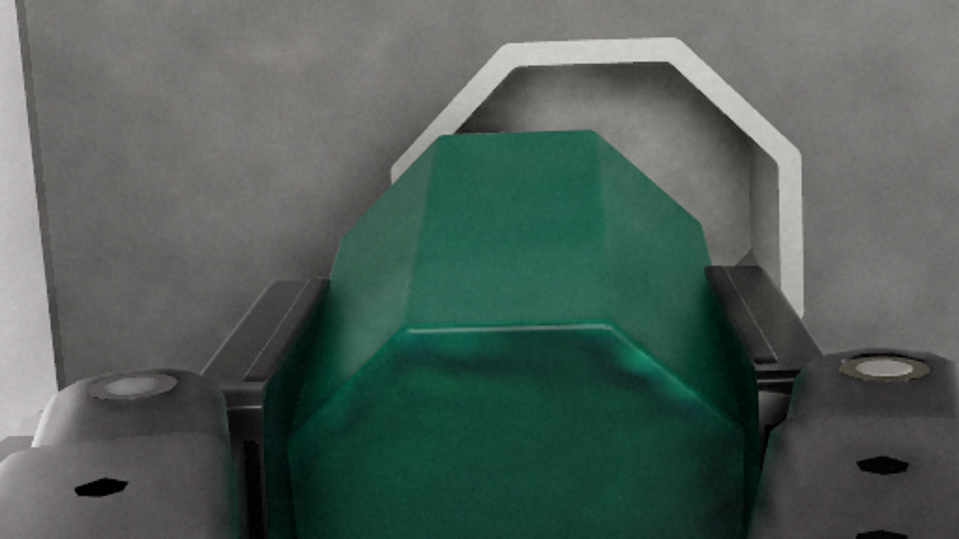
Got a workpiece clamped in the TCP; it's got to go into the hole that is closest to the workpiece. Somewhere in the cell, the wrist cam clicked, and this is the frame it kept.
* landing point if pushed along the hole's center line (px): (524, 282)
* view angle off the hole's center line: 15°

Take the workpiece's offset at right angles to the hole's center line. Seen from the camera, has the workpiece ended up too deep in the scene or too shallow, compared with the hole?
Too deep

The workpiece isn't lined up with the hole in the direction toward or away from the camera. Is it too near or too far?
Too far
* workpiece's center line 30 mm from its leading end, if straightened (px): (521, 400)

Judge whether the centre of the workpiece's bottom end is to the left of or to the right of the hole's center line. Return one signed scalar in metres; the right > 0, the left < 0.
-0.0080

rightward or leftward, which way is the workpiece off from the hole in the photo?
leftward
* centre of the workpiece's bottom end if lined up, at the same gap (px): (599, 256)
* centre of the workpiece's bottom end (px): (524, 296)
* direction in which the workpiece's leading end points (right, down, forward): [0.00, -0.38, 0.93]
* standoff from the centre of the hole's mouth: 0.0050 m

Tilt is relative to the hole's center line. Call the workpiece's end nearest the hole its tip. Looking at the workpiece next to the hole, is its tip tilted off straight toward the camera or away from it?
Its tip is tilted off toward the camera.

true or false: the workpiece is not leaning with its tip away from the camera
true
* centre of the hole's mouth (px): (597, 244)
